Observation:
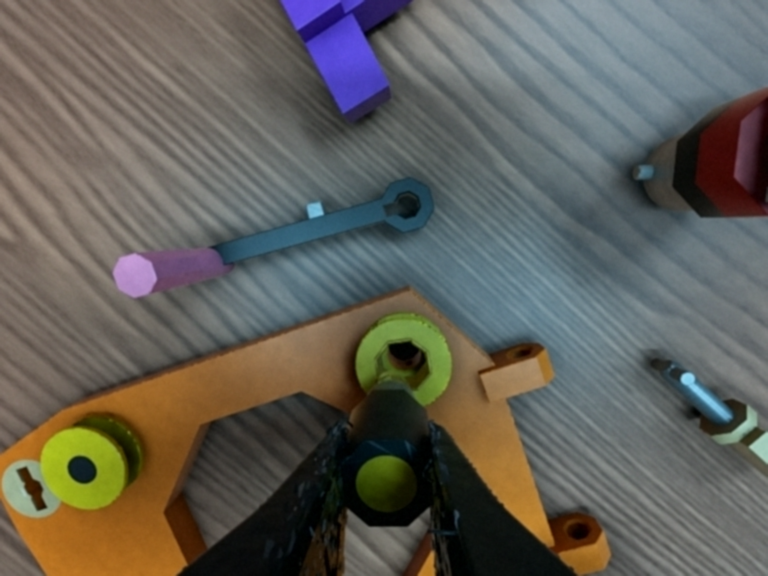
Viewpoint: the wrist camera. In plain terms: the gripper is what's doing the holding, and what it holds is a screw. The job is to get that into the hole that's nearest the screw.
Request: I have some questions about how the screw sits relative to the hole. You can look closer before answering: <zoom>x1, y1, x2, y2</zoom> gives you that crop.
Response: <zoom>300, 290, 460, 450</zoom>
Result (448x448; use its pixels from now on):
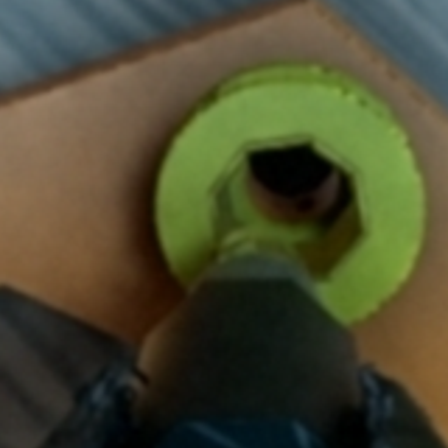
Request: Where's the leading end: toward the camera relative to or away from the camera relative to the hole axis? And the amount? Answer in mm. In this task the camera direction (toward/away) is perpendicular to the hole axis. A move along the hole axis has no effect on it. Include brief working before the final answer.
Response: Leading end at (257, 265), hole at (288, 213)
Gap along the axis ≈ 4.1 mm
Pushed straight in, it lands at (258, 253)
Its miss has a component of 41.9 px away from the camera
Scale that way ≈ 7.58 px/mm
Offset = 41.9 / 7.58 = 5.5 mm
Answer: Away, 5.5 mm
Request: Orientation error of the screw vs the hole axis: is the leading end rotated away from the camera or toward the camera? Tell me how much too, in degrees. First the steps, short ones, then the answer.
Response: If it were straight, the screw would be seen about 22° from end-on
It's seen about 22° from end-on
Its rear end leans 22 - 22 = 0°
Answer: 0 degrees
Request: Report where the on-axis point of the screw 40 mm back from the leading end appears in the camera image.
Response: (247, 445)
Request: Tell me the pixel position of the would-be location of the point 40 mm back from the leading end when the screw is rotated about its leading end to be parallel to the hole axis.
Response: (240, 443)
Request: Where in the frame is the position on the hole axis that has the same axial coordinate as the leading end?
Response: (288, 224)
